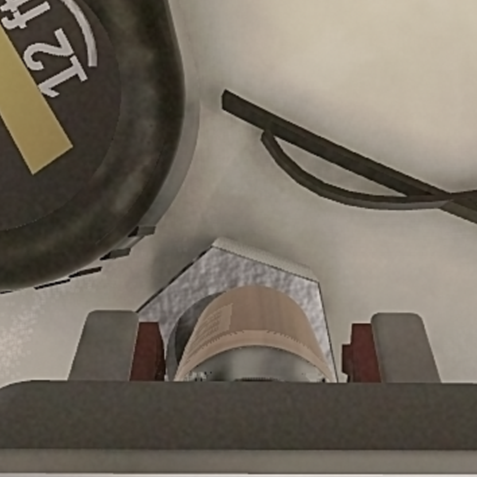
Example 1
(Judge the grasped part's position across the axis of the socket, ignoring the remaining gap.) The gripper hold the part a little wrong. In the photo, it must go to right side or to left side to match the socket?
Left side

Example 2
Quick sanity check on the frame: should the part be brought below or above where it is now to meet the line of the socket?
Below

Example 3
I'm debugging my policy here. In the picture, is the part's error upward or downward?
Upward
